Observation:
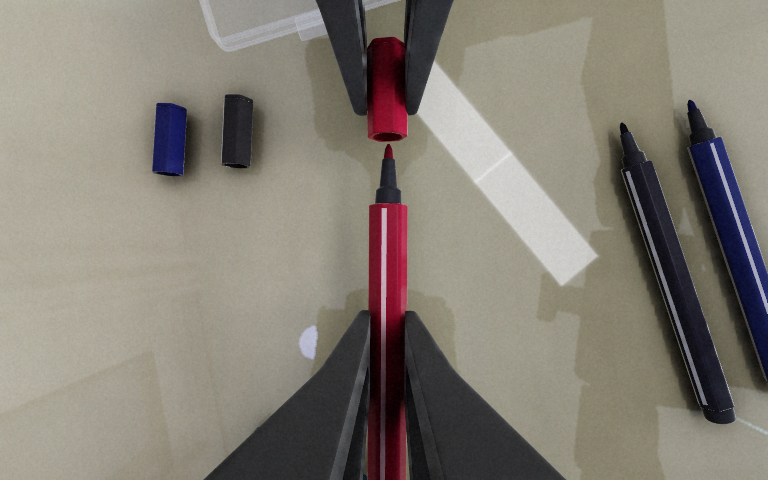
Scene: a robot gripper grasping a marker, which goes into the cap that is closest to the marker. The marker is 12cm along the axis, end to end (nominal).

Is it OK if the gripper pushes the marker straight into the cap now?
Yes. It's lined up and straight, so guide it straight in.

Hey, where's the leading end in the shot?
(388, 143)

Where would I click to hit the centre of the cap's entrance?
(387, 137)

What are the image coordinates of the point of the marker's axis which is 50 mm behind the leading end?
(387, 318)

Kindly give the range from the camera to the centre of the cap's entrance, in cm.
10.9 cm

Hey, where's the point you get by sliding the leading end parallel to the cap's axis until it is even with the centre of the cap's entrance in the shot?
(388, 136)

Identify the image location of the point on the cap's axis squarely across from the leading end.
(387, 144)

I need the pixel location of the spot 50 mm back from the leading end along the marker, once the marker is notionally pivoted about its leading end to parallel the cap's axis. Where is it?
(390, 318)
